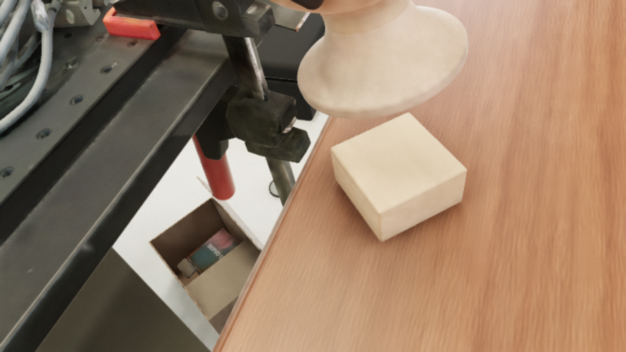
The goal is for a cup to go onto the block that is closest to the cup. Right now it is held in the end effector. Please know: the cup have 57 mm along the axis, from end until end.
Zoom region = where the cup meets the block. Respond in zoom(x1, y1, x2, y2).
zoom(200, 0, 490, 290)
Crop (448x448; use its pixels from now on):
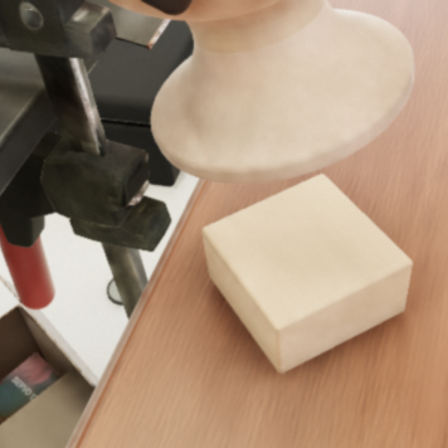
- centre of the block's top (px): (302, 243)
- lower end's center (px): (279, 101)
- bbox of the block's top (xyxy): [198, 170, 416, 330]
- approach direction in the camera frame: [0.14, 0.64, 0.75]
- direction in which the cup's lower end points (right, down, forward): [0.32, 0.66, 0.68]
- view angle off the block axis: 42°
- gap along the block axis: 29.7 mm
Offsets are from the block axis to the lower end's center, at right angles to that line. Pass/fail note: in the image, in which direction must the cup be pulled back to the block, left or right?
Right
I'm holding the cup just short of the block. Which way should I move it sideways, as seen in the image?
Right.
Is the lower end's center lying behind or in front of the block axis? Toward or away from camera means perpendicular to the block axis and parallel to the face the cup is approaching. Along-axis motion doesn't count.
behind
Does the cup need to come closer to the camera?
Yes.
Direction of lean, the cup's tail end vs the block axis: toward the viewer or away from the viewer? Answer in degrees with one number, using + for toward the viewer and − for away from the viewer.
-3
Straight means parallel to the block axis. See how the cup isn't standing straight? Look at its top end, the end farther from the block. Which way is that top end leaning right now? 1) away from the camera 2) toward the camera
1
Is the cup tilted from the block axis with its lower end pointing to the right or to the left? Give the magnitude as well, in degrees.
right, 11°
